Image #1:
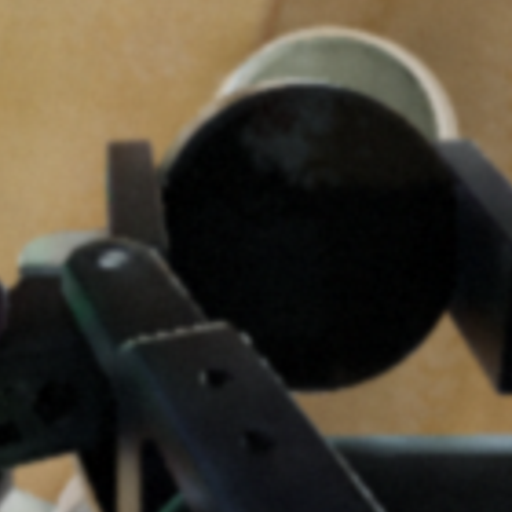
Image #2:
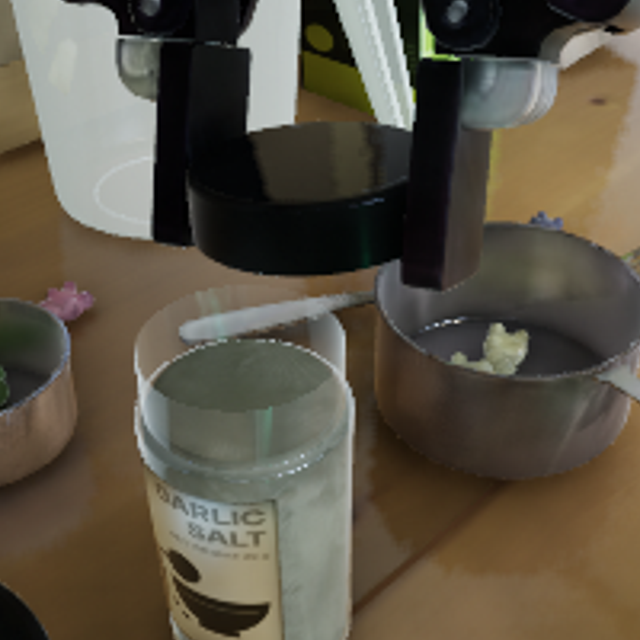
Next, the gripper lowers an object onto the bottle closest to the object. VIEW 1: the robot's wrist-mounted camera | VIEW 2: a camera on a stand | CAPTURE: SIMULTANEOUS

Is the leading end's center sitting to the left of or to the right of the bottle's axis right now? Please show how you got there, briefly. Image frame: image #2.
Leading end at [317, 222], bottle at [243, 395]
Gap along the axis ≈ 36.0 mm
Pushed straight on, it lands at [319, 378]
Its miss has a component of 76.8 px to the right
Scale that way ≈ 5.04 px/mm
Offset = 76.8 / 5.04 = 15.2 mm
Answer: Right
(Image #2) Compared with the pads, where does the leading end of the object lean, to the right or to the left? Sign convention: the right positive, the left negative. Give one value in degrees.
1
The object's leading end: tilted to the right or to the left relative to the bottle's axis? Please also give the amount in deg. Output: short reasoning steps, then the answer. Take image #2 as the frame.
Leading end at [317, 222]
10 mm back along its center line: [313, 170]
If it were straight, that would be at [316, 172]
The difference has a component of 3.4 px to the left
At about 5.68 px/mm, that's 3.4 / 5.68 = 0.6 mm
Its back end leans asin(0.6 / 10) = 3° that way, so its leading end points to the right
Answer: Right, 3°
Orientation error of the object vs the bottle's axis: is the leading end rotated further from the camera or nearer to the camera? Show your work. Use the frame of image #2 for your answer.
If it were straight, the object would be seen about 61° from end-on
It's seen about 67° from end-on
Its back end leans 67 - 61 = 6° further from the camera, so its leading end points nearer to the camera
Answer: Nearer
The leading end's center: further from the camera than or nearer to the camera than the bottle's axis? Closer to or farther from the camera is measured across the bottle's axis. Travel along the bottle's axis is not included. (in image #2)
Further
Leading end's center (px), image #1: [291, 224]
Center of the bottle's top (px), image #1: [331, 141]
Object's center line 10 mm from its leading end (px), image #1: [305, 236]
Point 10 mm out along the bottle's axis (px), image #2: [240, 355]
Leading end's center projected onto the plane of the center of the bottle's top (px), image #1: [273, 202]
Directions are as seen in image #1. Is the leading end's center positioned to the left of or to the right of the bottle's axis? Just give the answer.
Left
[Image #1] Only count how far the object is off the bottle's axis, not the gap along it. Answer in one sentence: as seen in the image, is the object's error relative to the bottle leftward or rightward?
Its error is leftward.
